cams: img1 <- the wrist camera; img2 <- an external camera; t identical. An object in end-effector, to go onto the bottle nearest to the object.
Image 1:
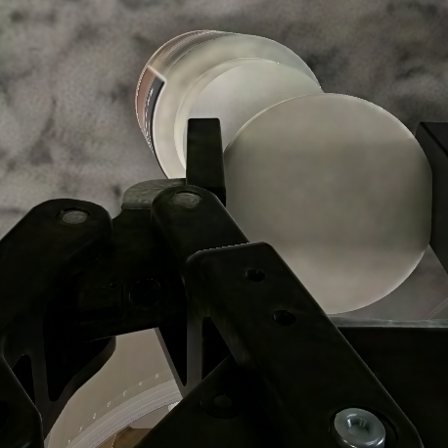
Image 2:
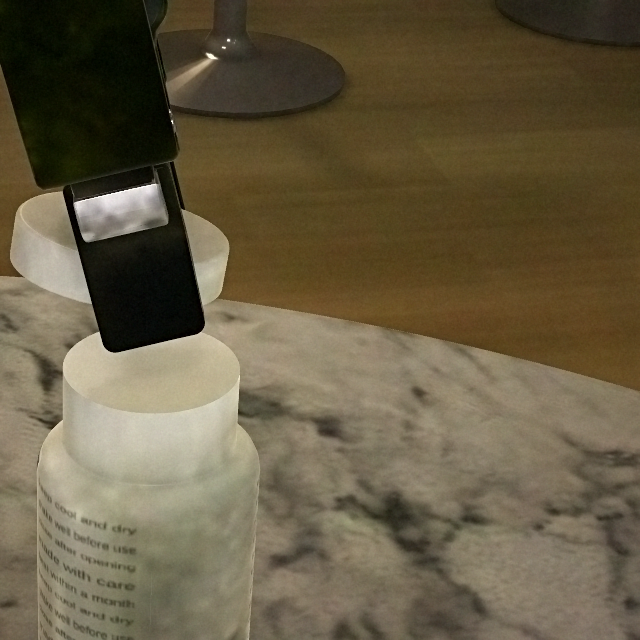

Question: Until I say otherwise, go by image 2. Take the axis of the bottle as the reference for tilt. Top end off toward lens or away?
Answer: away
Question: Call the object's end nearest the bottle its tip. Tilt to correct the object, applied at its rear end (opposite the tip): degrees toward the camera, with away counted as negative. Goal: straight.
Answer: 7°
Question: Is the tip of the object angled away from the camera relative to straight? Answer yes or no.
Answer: no
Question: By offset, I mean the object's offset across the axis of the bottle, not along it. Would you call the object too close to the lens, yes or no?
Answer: Yes
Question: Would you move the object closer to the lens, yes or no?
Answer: No
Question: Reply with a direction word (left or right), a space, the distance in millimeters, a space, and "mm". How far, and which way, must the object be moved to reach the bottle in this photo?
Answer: right 8.2 mm
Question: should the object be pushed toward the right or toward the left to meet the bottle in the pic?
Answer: toward the right
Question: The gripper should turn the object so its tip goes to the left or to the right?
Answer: So the tip goes to the right.
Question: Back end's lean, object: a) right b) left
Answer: a
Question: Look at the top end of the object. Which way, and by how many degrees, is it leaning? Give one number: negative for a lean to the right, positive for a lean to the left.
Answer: -8°
